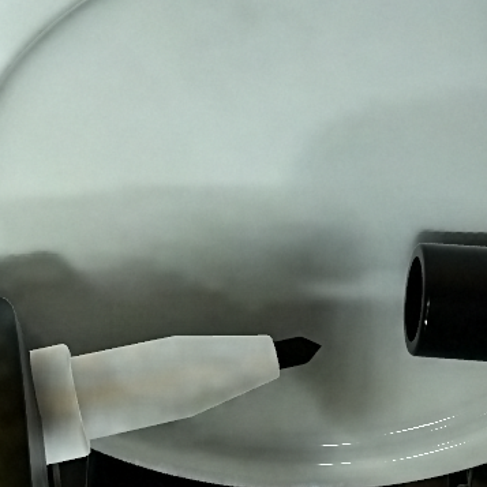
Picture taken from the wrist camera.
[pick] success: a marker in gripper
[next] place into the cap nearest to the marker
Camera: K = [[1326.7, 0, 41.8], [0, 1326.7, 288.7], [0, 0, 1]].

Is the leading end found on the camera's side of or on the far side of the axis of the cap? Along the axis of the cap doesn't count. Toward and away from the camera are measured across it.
camera's side

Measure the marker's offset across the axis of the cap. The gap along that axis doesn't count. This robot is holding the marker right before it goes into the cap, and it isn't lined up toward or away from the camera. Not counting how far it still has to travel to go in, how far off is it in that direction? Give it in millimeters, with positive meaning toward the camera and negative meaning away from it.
+3.4 mm

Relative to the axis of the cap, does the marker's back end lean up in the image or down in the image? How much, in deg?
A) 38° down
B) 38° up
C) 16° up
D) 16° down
D

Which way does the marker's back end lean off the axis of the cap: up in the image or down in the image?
down
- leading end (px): (321, 345)
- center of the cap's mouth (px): (413, 299)
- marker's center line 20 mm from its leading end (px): (90, 396)
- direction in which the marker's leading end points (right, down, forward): [0.97, -0.22, -0.06]
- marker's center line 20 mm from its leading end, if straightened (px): (85, 329)
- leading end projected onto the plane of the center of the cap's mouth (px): (417, 352)
